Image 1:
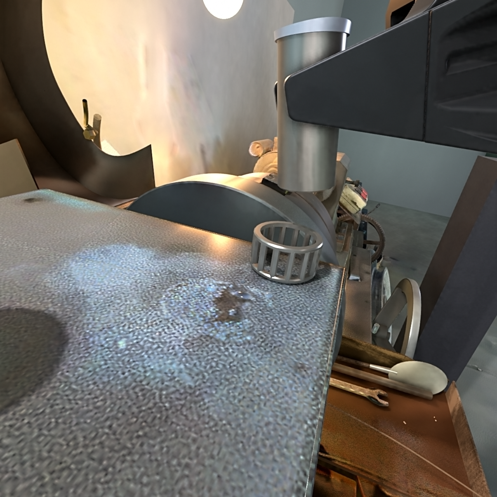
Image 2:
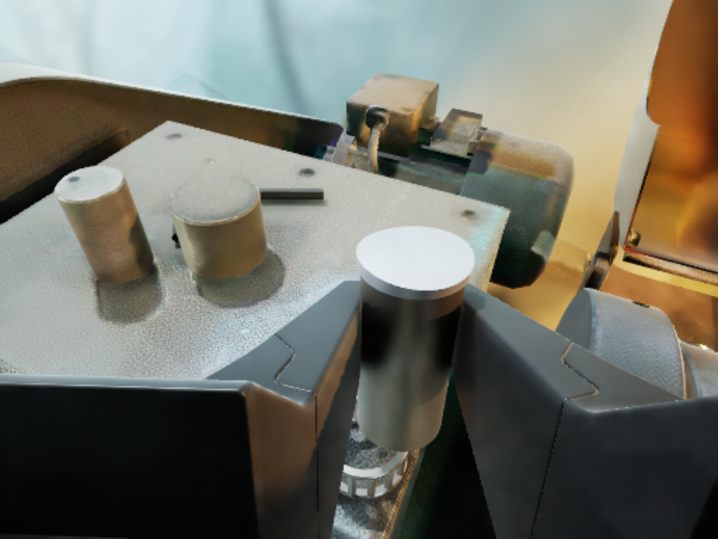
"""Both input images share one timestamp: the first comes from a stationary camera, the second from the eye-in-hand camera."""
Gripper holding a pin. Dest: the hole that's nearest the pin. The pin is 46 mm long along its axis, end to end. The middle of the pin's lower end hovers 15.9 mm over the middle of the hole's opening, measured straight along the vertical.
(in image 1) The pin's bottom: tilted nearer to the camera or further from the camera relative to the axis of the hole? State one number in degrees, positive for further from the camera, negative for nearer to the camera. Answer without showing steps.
+2

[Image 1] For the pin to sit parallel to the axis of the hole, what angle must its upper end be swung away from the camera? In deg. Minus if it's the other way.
+2

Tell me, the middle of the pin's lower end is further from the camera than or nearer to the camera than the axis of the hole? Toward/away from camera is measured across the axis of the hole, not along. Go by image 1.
further

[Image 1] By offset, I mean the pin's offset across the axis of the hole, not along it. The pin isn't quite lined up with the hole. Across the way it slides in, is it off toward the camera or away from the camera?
away

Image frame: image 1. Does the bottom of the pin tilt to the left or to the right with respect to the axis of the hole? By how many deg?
9° right

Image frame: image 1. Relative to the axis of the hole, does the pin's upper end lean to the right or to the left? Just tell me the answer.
left
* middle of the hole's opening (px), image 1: (288, 233)
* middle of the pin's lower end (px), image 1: (305, 185)
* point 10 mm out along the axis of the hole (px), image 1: (293, 207)
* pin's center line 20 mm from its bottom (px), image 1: (307, 124)
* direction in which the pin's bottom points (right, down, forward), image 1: [0.05, 0.89, 0.45]
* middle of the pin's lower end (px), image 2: (398, 417)
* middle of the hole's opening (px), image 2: (364, 431)
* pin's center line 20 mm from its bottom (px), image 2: (404, 355)
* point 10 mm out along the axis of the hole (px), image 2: (365, 411)
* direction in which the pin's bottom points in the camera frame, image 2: [-0.02, 0.83, 0.56]
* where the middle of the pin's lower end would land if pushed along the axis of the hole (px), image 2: (394, 449)
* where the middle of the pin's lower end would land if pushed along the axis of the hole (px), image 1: (297, 226)

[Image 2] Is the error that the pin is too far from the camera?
No
